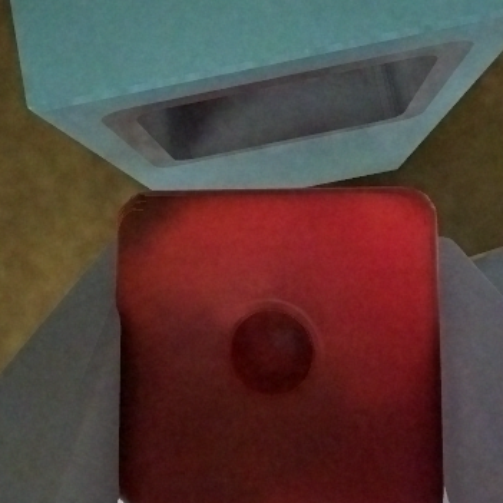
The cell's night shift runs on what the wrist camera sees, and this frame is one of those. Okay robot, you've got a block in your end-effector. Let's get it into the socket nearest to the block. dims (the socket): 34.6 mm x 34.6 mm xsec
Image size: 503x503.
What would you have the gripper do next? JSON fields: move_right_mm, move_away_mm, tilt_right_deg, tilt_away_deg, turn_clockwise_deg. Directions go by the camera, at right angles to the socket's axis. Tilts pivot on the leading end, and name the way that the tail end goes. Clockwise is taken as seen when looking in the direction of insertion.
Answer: {"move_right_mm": 2.2, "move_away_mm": 4.9, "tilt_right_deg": 11, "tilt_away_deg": -1, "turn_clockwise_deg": 6}

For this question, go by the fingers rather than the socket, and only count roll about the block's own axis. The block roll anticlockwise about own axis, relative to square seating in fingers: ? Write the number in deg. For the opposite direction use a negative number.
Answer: 7

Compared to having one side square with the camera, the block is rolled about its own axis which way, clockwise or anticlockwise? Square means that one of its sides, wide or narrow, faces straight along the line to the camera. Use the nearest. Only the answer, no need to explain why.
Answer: Anticlockwise
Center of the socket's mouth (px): (287, 116)
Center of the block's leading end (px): (286, 199)
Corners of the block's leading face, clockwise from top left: (114, 188), (434, 183), (417, 208), (186, 210)
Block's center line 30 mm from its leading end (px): (287, 452)
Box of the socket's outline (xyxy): [131, 51, 442, 162]
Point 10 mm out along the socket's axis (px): (302, 191)
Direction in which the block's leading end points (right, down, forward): [0.00, -0.99, 0.11]
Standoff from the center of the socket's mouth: 11 mm
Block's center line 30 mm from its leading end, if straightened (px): (336, 448)
